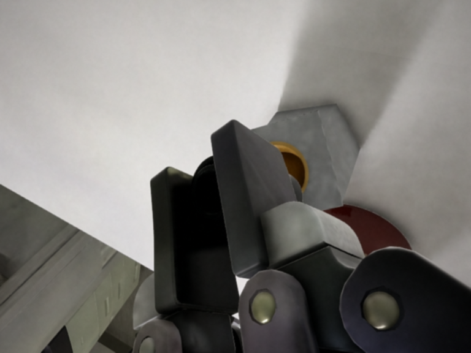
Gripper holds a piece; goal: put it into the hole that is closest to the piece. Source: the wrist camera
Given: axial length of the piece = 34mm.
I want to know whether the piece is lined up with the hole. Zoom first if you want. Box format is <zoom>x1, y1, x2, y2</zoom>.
<zoom>160, 90, 360, 290</zoom>
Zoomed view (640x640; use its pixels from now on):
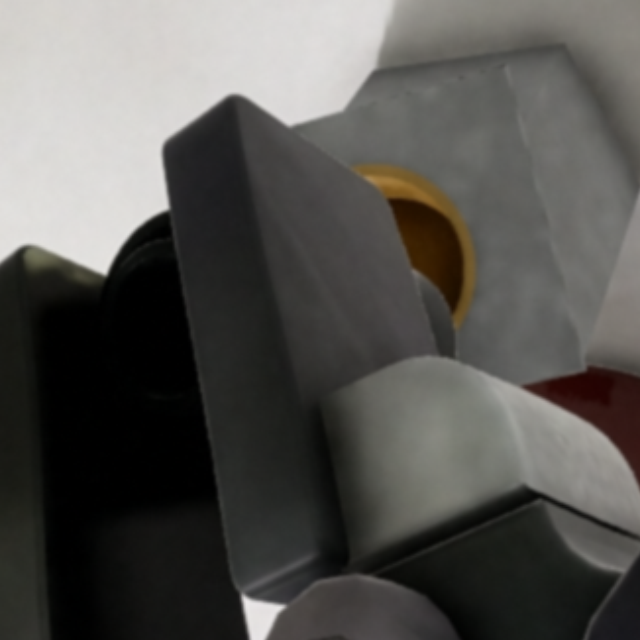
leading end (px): [386, 345]
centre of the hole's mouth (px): [372, 268]
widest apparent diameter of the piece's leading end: 166 px
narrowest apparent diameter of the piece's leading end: 140 px
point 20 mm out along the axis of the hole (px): [342, 253]
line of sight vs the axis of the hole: 10°
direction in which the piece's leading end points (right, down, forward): [0.62, 0.09, 0.78]
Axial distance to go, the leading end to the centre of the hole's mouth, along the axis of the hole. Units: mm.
Hard to tell from nearly end-on: roughly 9 to 24 mm. A side view would settle it.
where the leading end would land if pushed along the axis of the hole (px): [412, 347]
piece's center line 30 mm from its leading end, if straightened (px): [329, 340]
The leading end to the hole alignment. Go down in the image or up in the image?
up
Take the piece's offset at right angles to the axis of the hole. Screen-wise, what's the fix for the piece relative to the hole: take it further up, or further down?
Take it further up on the screen.
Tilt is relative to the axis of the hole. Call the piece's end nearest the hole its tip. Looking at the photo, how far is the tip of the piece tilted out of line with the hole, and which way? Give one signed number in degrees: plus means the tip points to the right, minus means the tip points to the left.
23°
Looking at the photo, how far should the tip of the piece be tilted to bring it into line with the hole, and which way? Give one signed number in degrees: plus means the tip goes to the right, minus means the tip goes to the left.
-23°
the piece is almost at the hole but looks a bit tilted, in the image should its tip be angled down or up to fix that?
its tip should be angled up.
